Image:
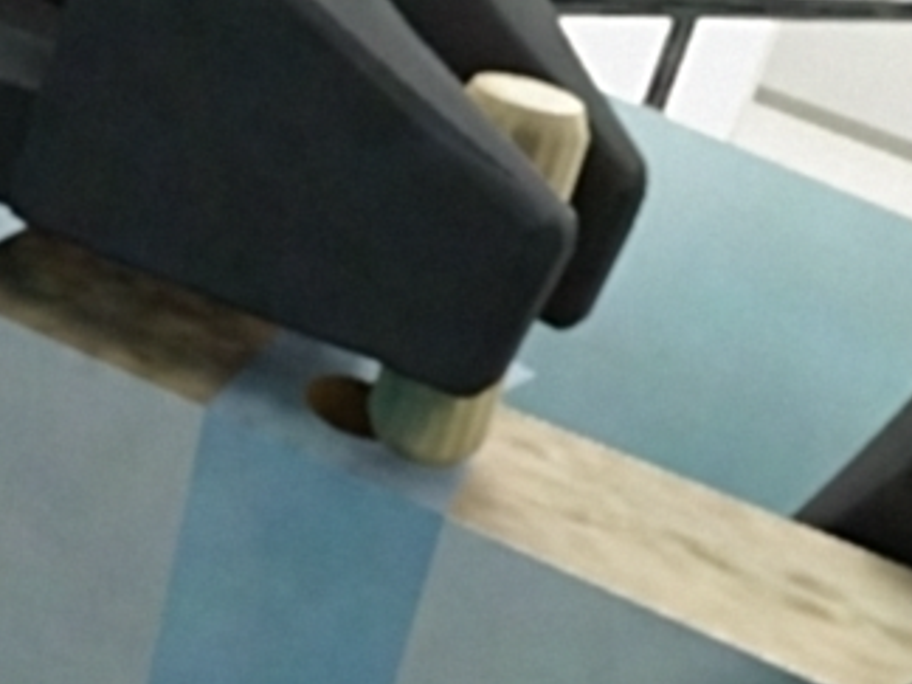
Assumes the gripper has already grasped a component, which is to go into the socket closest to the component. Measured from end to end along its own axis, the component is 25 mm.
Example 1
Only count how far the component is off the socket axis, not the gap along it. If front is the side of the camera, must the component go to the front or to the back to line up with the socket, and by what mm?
To the back, 1.9 mm.
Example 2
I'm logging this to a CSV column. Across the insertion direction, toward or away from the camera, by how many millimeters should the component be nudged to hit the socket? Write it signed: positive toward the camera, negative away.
-1.9
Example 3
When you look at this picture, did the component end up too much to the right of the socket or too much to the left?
right
